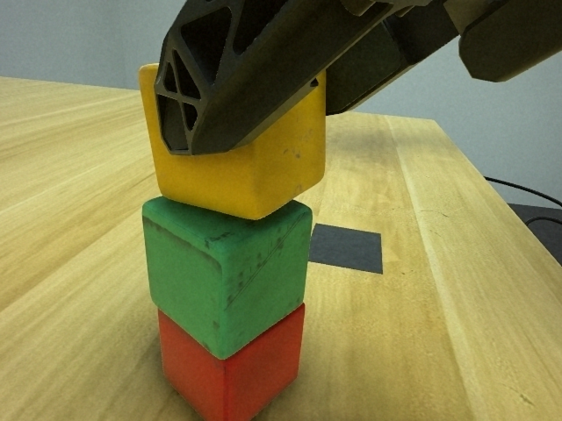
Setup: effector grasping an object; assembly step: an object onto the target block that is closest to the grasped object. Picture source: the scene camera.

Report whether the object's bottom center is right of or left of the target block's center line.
Right

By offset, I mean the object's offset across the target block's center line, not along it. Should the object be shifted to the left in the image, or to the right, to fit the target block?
It should be shifted to the left.

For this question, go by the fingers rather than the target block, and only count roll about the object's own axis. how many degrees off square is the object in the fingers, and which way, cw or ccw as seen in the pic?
5° ccw

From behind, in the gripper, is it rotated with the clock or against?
against

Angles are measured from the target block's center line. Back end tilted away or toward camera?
away

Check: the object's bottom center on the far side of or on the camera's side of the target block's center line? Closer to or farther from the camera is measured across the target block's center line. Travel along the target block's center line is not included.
Far side

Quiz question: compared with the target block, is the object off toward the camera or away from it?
Away from it

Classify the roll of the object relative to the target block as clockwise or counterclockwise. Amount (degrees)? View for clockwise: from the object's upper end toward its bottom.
Counterclockwise, 8°

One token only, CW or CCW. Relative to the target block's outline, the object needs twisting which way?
CW
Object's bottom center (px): (245, 188)
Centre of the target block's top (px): (228, 203)
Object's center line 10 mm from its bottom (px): (243, 159)
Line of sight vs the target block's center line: 66°
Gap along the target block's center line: 3.0 mm
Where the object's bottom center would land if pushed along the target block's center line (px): (245, 196)
